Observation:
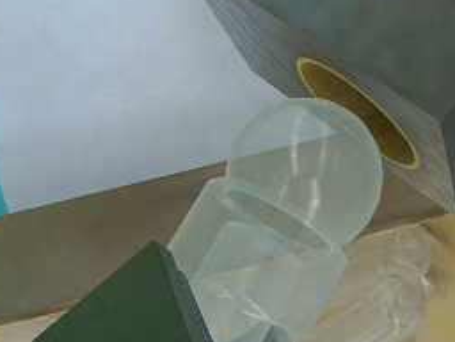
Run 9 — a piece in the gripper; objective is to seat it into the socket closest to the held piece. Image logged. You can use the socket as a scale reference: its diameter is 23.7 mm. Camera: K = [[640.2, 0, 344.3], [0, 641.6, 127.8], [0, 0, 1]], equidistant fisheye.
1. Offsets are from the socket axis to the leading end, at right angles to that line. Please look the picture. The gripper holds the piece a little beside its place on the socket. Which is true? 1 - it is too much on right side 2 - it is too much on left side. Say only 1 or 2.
2
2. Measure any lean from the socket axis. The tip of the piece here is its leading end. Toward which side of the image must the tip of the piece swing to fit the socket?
Right
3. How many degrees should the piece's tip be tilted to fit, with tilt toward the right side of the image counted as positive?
11°
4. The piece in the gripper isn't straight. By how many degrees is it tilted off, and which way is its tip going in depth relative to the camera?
10°, tip away from the camera
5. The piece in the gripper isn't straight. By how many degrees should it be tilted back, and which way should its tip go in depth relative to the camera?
10°, tip toward the camera
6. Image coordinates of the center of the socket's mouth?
[356, 115]
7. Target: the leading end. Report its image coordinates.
[341, 114]
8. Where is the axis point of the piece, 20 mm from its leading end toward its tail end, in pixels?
[276, 224]
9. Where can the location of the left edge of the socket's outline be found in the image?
[301, 65]
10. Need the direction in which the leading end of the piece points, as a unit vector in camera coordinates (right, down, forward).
[0.46, -0.80, 0.37]
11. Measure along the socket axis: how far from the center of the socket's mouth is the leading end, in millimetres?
2 mm
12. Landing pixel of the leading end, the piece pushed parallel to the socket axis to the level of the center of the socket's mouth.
[350, 103]
